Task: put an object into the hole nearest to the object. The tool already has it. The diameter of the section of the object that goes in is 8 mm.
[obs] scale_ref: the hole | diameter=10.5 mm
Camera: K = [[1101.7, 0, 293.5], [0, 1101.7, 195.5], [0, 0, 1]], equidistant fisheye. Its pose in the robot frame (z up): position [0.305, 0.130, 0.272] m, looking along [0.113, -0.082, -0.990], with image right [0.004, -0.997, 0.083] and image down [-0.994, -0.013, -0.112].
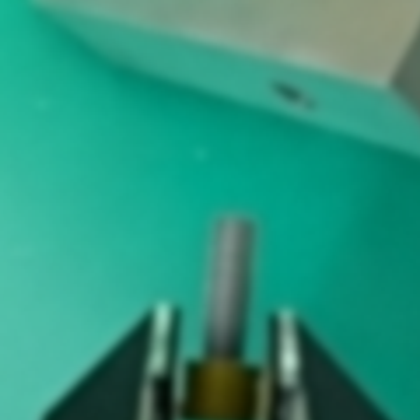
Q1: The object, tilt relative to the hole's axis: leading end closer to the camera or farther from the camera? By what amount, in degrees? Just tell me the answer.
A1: farther, 6°
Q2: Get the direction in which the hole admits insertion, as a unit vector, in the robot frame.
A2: [0.88, -0.47, 0.00]
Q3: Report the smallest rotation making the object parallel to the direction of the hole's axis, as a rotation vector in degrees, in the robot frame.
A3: [-2, -5, -23]
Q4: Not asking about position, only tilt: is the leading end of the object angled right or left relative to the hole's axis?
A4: left
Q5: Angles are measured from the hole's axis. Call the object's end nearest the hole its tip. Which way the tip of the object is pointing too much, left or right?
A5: It points too much to the left.
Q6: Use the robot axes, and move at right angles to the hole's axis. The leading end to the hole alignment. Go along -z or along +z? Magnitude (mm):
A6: Hard to tell from this view: somewhere between 14.0 mm -z and 0.0 mm. A closer look or another angle would help.
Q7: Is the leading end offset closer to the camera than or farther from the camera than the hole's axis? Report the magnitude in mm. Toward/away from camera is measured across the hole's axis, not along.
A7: Hard to tell from this view: somewhere between 14.0 mm closer and 1.0 mm closer. I'd look again from closer, or from another side.
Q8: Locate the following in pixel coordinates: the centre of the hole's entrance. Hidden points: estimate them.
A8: (292, 95)
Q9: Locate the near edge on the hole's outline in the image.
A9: (295, 90)
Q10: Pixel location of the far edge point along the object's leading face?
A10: (235, 223)
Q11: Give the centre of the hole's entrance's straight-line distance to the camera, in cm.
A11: 21.3 cm
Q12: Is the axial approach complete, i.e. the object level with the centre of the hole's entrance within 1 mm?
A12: no
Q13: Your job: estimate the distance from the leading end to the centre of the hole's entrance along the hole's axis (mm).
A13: 26.8 mm
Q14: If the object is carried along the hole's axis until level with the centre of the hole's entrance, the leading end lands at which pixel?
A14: (304, 95)
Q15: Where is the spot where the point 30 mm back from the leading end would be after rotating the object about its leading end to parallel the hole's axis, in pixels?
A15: (158, 362)
